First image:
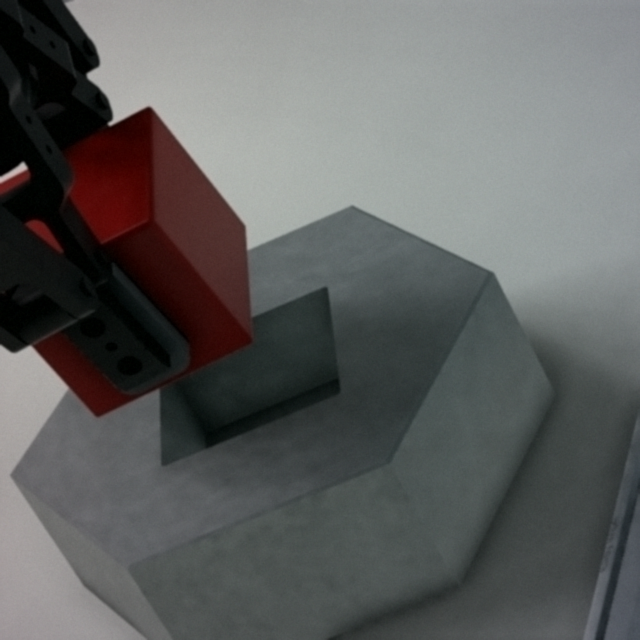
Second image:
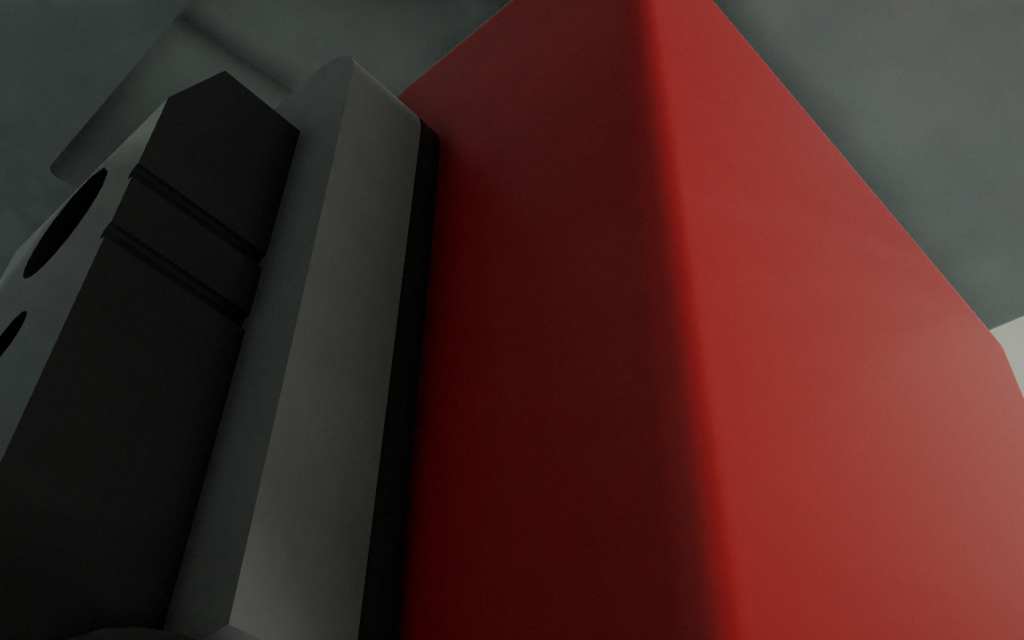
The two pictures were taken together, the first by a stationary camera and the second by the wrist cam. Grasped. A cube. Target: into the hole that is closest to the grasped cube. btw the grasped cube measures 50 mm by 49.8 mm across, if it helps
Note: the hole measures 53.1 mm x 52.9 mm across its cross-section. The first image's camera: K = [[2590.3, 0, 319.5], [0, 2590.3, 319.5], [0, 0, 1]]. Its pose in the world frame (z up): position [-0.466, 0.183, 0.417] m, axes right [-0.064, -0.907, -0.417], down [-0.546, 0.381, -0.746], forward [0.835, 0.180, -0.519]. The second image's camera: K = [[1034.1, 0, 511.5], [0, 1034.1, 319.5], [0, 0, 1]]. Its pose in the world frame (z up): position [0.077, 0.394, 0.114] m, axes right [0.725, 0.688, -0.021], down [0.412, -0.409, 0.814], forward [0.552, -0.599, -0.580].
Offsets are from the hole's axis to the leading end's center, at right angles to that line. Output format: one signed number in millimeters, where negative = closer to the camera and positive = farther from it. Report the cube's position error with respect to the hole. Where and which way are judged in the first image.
10.2
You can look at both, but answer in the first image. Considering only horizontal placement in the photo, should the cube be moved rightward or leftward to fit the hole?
It should be moved rightward.
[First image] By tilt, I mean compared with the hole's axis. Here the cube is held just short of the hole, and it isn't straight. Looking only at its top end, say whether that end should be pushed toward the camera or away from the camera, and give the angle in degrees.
Away from the camera, 5°
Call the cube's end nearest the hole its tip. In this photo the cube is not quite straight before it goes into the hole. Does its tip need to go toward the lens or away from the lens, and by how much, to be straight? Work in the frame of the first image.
Toward the lens, 5°
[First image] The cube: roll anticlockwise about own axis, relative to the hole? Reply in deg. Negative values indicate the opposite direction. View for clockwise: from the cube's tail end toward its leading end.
-4
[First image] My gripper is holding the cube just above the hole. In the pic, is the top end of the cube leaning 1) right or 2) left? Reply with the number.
2
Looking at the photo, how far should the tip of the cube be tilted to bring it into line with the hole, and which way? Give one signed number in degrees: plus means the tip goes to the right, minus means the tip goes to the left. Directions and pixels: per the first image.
-8°
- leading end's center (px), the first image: [173, 321]
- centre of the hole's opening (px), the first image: [246, 374]
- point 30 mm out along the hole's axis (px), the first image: [198, 292]
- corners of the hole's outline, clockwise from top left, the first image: [158, 356], [327, 285], [340, 393], [161, 467]
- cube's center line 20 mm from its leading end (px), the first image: [133, 274]
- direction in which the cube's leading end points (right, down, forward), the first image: [0.50, 0.63, 0.59]
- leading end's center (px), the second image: [576, 321]
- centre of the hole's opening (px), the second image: [429, 171]
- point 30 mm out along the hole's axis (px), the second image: [403, 446]
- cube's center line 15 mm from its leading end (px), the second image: [579, 470]
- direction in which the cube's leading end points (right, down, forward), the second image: [0.03, -0.71, 0.70]
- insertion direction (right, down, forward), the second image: [0.02, -0.81, 0.58]
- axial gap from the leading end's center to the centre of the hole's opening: 20.1 mm
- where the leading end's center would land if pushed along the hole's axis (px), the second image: [573, 145]
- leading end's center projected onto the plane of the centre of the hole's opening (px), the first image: [205, 375]
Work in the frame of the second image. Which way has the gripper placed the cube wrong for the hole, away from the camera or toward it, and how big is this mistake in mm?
Toward the camera, 4.3 mm.
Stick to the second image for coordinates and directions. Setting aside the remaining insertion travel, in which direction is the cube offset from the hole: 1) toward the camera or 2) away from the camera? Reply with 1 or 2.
1
